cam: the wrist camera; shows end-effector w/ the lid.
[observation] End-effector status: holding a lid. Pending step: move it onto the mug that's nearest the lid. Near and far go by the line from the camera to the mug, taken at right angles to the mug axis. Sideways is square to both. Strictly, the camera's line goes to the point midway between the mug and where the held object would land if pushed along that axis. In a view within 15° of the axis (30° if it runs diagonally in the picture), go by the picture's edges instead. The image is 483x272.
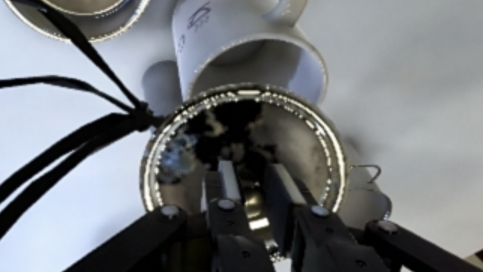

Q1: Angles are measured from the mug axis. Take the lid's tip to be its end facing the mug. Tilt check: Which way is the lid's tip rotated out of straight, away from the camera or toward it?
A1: The tip is rotated 21° away from the camera.
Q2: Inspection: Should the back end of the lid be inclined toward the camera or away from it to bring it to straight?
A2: The back end should be inclined 21° away from the camera.
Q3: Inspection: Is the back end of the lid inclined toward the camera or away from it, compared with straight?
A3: The back end is inclined 21° toward the camera.
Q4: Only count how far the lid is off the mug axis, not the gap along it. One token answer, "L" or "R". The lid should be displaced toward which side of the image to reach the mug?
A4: R
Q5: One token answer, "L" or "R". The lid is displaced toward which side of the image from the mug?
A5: L
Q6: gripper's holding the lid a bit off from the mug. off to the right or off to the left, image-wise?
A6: to the left
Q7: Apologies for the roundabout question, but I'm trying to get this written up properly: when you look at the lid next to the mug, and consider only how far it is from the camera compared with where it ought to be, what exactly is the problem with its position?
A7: It's too far from the camera
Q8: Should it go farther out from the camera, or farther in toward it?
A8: Farther in toward the camera, 4 mm.
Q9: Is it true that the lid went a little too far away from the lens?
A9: Yes
